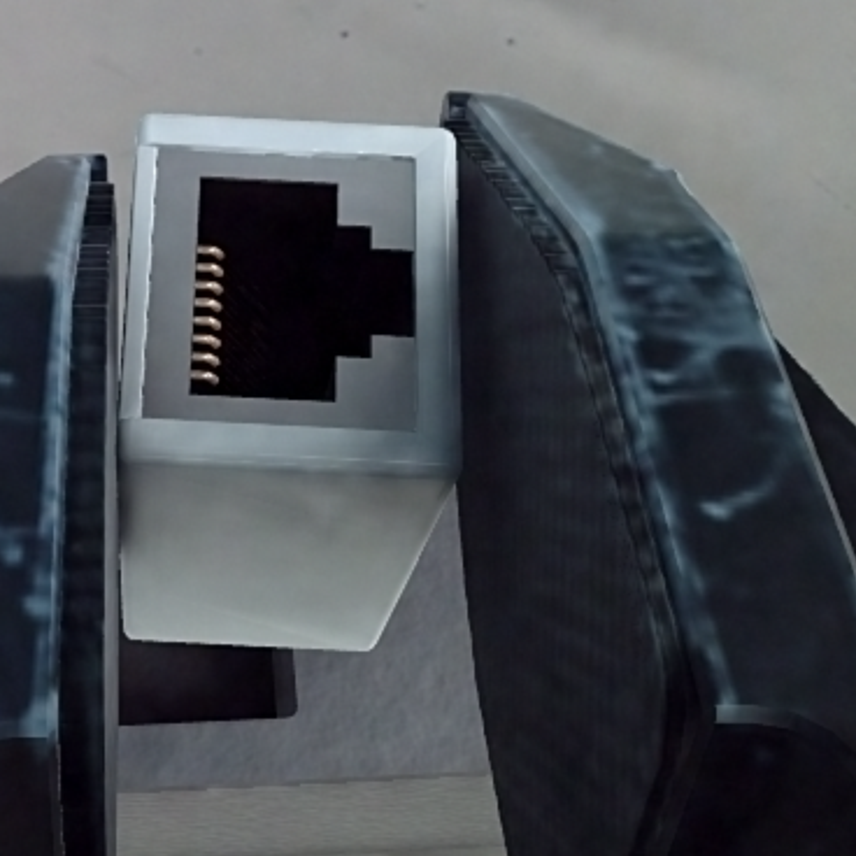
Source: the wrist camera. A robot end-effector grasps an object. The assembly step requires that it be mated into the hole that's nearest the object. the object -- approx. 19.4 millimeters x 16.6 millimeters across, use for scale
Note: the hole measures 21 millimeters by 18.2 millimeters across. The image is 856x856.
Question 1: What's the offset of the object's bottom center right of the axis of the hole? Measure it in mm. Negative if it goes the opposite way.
4

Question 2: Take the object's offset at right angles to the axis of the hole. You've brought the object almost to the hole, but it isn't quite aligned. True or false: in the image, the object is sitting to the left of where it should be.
False

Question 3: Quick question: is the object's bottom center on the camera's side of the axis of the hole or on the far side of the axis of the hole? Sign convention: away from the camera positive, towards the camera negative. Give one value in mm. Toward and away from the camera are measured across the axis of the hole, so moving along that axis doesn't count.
-3

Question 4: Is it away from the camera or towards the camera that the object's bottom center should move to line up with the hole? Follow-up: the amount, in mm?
Away, 3 mm

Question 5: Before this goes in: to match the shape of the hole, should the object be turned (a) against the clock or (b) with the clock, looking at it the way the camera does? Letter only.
a
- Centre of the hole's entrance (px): (184,601)
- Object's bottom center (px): (253,507)
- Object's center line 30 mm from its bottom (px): (286,324)
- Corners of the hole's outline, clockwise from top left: (76,491), (279,483), (298,717), (83,727)
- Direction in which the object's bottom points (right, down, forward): [-0.02, 0.41, 0.91]
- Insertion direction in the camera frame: [-0.02, 0.42, 0.91]
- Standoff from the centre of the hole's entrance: 34 mm
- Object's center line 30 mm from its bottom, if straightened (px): (286,318)
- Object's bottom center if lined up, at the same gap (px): (194,464)
